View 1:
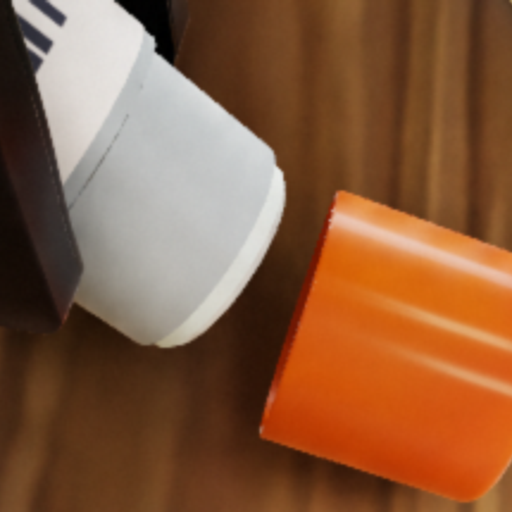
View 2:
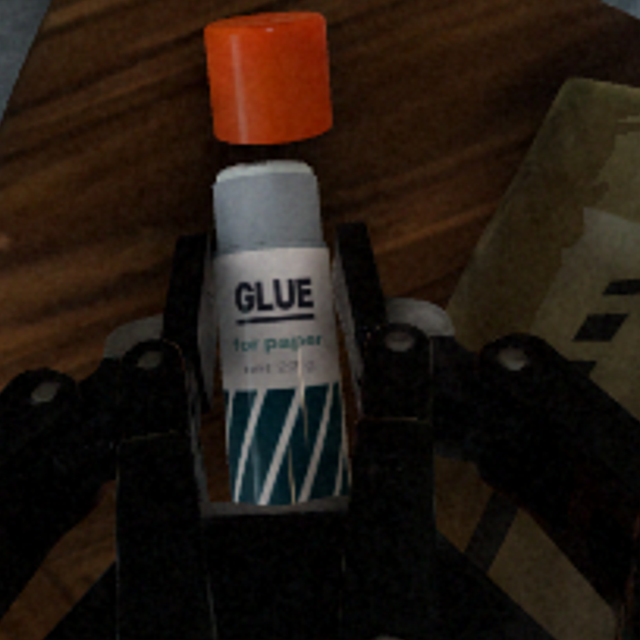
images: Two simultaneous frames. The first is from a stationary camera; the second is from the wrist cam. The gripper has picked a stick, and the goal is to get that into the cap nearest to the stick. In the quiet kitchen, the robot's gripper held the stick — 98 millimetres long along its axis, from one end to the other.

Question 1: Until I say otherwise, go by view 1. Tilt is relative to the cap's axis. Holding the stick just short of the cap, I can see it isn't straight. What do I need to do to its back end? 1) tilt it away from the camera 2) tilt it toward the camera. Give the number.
1
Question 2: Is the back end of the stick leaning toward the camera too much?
Yes
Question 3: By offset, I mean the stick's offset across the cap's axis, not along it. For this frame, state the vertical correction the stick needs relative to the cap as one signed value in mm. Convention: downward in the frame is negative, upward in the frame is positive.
-2.8 mm
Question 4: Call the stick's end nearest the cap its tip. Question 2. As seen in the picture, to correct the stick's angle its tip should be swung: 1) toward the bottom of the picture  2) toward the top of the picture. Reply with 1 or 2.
2
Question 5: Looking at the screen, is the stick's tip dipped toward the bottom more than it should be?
Yes
